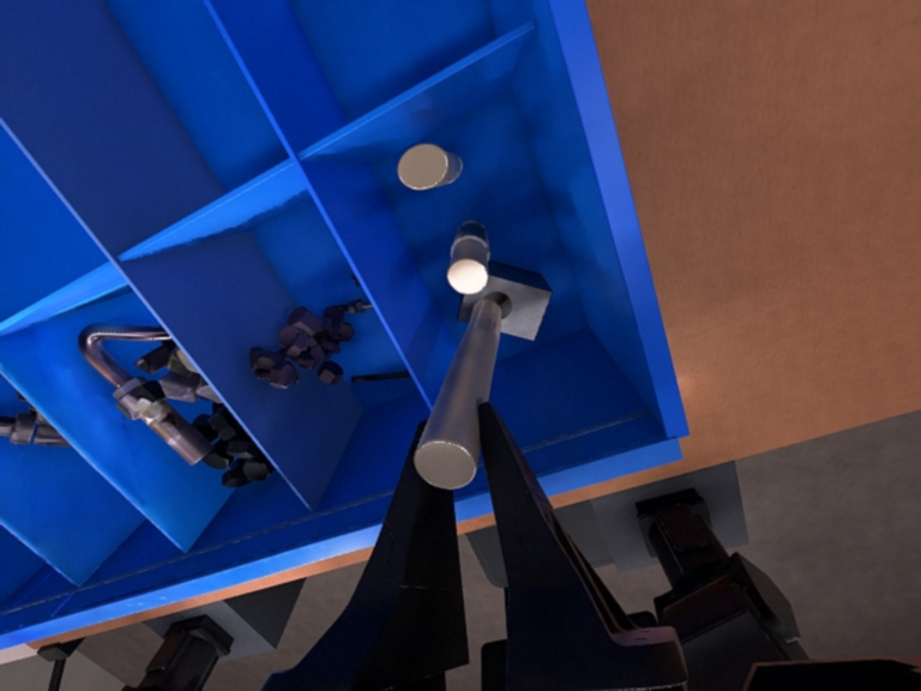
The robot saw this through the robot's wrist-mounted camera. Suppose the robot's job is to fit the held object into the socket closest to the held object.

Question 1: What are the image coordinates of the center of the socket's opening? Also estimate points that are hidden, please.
(496, 305)
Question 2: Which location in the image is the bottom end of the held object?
(487, 312)
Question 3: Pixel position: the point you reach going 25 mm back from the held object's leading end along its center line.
(483, 326)
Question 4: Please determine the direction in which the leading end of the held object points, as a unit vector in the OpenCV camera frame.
[0.15, -0.40, 0.91]
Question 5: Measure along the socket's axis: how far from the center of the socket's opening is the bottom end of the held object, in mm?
8.8 mm
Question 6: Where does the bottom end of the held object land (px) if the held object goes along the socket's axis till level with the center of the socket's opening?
(487, 307)
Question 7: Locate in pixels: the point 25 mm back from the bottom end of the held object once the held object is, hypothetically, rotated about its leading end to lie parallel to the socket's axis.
(488, 327)
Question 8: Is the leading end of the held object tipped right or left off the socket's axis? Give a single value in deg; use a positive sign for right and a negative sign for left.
6
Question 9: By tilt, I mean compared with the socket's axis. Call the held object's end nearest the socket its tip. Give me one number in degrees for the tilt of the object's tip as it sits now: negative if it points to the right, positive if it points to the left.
-6°
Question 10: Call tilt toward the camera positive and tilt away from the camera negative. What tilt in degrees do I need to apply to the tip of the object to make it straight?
+2°
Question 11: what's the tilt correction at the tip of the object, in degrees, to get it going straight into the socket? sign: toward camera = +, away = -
+2°
